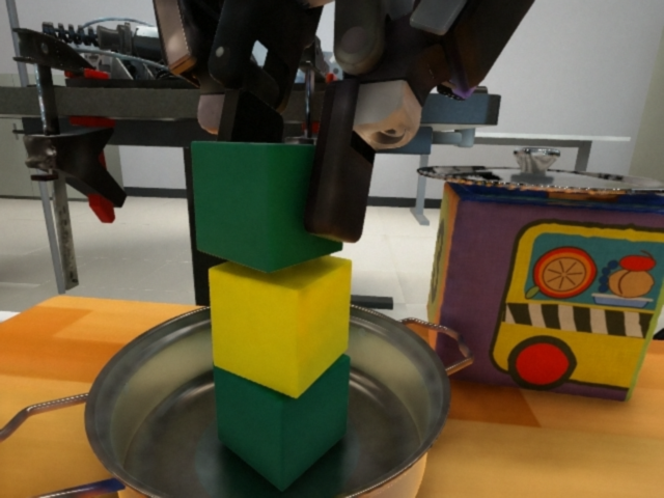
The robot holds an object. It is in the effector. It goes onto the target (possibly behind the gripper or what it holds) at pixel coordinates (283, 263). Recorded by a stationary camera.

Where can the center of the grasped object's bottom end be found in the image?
(271, 250)

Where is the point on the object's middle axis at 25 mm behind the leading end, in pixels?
(270, 159)

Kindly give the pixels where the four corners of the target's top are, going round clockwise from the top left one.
(206, 267), (273, 243), (353, 259), (298, 291)

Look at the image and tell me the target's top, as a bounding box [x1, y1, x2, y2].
[206, 243, 353, 291]

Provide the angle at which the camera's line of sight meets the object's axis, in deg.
74°

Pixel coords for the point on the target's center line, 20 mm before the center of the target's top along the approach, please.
(283, 191)

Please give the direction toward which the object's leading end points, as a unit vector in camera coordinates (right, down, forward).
[-0.03, 0.96, 0.26]

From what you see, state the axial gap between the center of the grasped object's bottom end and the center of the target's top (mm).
3.1 mm

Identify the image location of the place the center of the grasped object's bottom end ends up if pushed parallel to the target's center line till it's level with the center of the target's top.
(271, 261)

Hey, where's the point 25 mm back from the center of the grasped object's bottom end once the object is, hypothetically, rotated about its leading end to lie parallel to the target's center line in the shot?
(270, 159)

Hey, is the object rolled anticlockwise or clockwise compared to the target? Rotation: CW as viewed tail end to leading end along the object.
Clockwise

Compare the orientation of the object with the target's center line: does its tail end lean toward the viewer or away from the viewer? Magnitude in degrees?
Away, 1°

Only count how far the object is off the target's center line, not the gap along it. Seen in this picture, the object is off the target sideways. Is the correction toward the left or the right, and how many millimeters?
Toward the right, 3.4 mm

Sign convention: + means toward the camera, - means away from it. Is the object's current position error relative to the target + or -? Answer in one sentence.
The error is -.

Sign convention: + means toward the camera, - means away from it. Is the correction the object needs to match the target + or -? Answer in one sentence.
The correction is +.

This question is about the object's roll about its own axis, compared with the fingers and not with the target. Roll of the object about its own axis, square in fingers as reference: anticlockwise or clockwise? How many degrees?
Clockwise, 11°
